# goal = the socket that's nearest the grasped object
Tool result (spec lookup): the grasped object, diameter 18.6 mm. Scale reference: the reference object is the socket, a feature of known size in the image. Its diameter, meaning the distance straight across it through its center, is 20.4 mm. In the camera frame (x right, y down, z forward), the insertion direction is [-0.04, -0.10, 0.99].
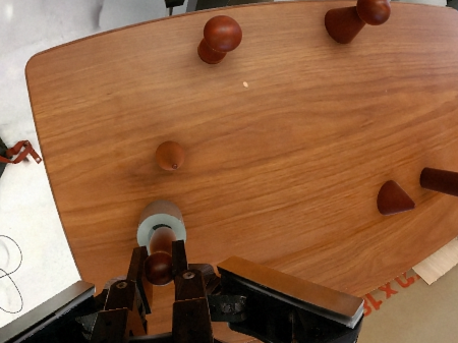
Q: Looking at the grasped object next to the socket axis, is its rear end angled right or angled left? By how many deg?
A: left, 2°
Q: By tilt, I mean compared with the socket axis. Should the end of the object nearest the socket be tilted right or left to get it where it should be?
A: left
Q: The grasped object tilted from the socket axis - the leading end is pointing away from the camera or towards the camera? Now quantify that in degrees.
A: away, 6°
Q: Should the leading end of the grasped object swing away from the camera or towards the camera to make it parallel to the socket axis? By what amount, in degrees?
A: towards, 6°
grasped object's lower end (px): [164, 238]
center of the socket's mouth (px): [161, 237]
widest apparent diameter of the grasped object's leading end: 24 px
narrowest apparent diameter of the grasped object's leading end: 23 px
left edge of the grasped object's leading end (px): [151, 238]
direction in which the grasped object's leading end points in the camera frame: [0.01, 0.01, 1.00]
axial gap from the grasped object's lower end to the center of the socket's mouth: 2.7 mm
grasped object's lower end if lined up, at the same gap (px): [161, 238]
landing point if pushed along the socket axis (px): [164, 236]
